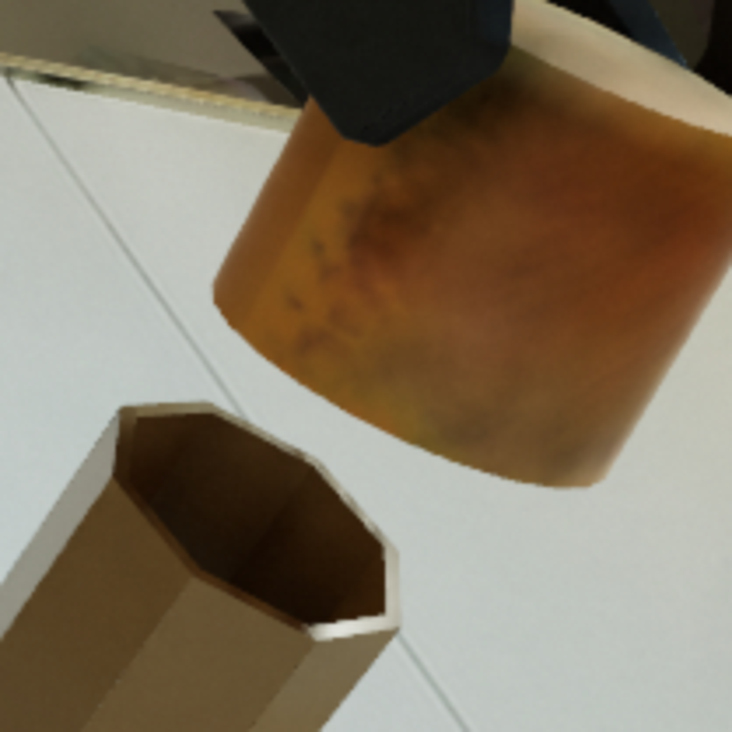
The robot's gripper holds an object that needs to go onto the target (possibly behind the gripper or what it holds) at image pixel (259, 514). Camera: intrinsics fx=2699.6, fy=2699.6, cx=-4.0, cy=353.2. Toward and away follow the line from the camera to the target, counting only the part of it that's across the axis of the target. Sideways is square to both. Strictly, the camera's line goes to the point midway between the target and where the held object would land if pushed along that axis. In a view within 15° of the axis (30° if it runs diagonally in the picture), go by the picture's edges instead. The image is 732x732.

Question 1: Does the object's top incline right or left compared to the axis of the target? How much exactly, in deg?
9° left
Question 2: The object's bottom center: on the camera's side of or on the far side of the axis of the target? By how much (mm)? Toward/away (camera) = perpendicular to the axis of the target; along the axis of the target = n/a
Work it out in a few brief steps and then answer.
Bottom at [410, 373], target at [259, 514]
Gap along the axis ≈ 16.9 mm
Pushed straight on, it lands at [296, 527]
Its miss has a component of 11.7 px away from the camera
Scale that way ≈ 5.83 px/mm
Offset = 11.7 / 5.83 = 2.0 mm
So: 2.0 mm to the far side
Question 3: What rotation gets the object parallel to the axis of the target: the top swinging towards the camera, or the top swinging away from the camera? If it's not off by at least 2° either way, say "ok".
Towards
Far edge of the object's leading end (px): [446, 329]
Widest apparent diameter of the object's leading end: 440 px
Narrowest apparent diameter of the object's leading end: 119 px
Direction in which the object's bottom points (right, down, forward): [-0.38, 0.86, 0.33]
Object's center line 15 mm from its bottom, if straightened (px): [518, 227]
